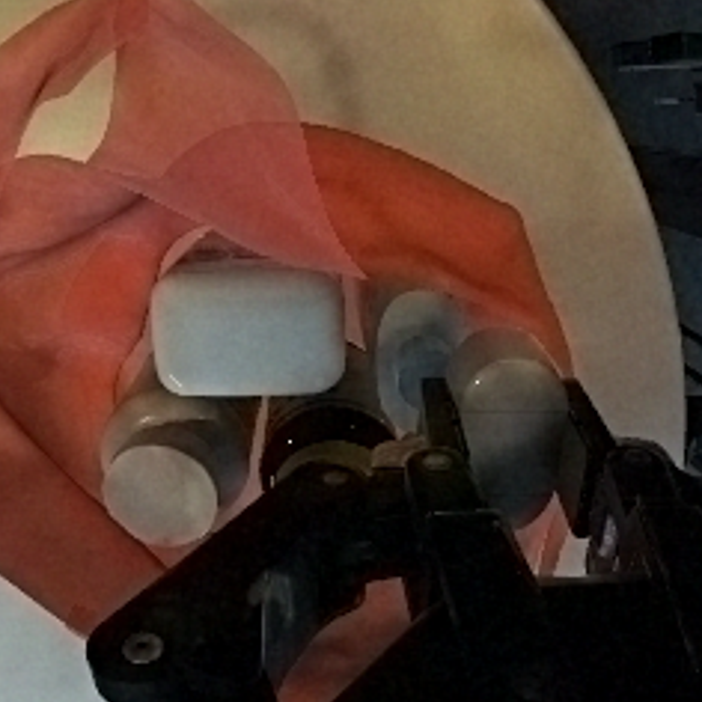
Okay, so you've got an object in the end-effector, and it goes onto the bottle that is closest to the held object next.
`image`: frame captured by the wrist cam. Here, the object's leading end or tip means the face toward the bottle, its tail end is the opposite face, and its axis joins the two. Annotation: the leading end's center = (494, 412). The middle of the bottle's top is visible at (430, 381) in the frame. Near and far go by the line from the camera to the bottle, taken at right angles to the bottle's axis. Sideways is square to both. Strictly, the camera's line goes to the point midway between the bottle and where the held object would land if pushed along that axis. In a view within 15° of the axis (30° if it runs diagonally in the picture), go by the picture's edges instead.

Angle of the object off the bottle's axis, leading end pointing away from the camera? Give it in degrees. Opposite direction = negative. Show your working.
Leading end at (494, 412)
20 mm back along its center line: (508, 453)
If it were straight, that would be at (515, 448)
The difference has a component of 0.8 px away from the camera
At about 3.81 px/mm, that's 0.8 / 3.81 = 0.2 mm
Its tail end leans asin(0.2 / 20) = 1° that way, so its leading end points toward the camera
Final answer: -1

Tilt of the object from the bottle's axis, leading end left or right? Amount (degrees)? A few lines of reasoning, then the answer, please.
Leading end at (494, 412)
20 mm back along its center line: (508, 453)
If it were straight, that would be at (515, 448)
The difference has a component of 8.1 px left
At about 4.49 px/mm, that's 8.1 / 4.49 = 1.8 mm
Its tail end leans asin(1.8 / 20) = 5° that way, so its leading end points right
Final answer: 5° right

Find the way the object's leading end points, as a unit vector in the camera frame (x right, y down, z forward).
[0.03, -0.34, 0.94]

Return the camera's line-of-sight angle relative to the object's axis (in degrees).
29

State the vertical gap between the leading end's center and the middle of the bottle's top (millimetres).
24.5

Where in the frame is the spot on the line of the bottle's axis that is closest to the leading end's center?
(446, 417)

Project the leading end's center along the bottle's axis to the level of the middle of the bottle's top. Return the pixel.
(473, 377)

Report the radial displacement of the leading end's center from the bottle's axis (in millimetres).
12.0
